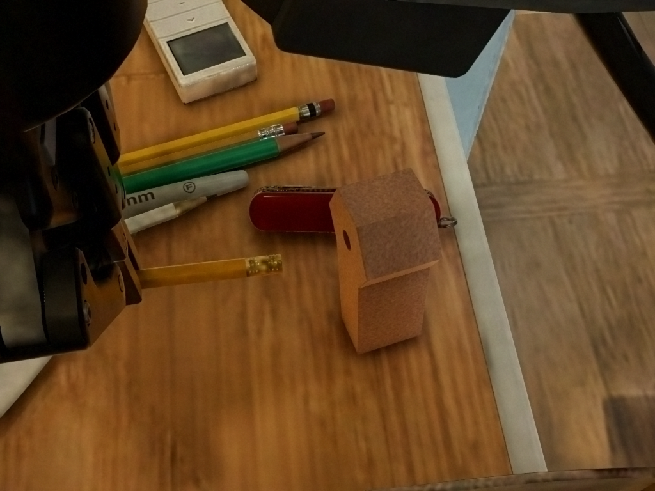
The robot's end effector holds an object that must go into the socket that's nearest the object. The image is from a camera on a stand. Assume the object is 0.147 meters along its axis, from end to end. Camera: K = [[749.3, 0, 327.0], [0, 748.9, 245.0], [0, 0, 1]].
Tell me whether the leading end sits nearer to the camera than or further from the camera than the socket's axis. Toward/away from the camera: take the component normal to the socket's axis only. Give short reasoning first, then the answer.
Leading end at [281, 263], socket at [346, 240]
Gap along the axis ≈ 25.8 mm
Pushed straight in, it lands at [345, 244]
Its miss has a component of 2.3 px further from the camera
Scale that way ≈ 0.55 px/mm
Offset = 2.3 / 0.55 = 4.2 mm
Final answer: further
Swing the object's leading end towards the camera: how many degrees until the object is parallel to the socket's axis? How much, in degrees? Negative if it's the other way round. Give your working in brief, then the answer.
If it were straight, the object would be seen about 83° from end-on
It's seen about 86° from end-on
Its tail end leans 86 - 83 = 3° further from the camera, so its leading end points nearer to the camera
Final answer: -3
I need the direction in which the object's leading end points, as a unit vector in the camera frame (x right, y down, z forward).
[0.99, -0.11, 0.13]
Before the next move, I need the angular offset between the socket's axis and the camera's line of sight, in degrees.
78°
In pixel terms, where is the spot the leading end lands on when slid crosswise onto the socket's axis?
[281, 259]
